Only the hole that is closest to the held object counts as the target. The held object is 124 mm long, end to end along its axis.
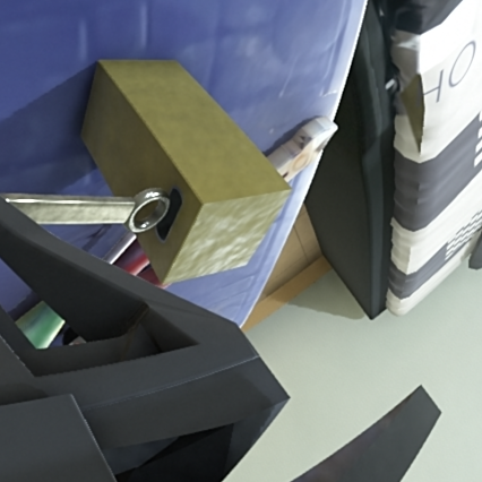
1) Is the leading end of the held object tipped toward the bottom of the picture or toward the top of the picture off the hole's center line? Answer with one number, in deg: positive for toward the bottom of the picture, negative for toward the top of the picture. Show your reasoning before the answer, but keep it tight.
Leading end at (165, 210)
50 mm back along its center line: (41, 210)
If it were straight, that would be at (25, 228)
The difference has a component of 15.5 px toward the top of the picture
At about 3.39 px/mm, that's 15.5 / 3.39 = 4.6 mm
Its back end leans asin(4.6 / 50) = 5° that way, so its leading end points toward the bottom of the picture
Answer: +5
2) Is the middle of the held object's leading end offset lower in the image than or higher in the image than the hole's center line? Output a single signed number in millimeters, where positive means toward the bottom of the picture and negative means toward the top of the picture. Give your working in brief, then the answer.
Leading end at (165, 210), hole at (168, 214)
Gap along the axis ≈ 1.1 mm
Pushed straight in, it lands at (168, 209)
Its miss has a component of 4.8 px toward the top of the picture
Scale that way ≈ 2.9 px/mm
Offset = 4.8 / 2.9 = 1.7 mm
Answer: -1.7
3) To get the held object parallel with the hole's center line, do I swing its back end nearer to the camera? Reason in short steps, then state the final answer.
If it were straight, the held object would be seen about 58° from end-on
It's seen about 44° from end-on
Its back end leans 58 - 44 = 14° nearer to the camera, so its leading end points further from the camera
Answer: no
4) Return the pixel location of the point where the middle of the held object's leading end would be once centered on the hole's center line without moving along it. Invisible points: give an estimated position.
(165, 215)
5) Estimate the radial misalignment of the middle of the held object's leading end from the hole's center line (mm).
1.6 mm
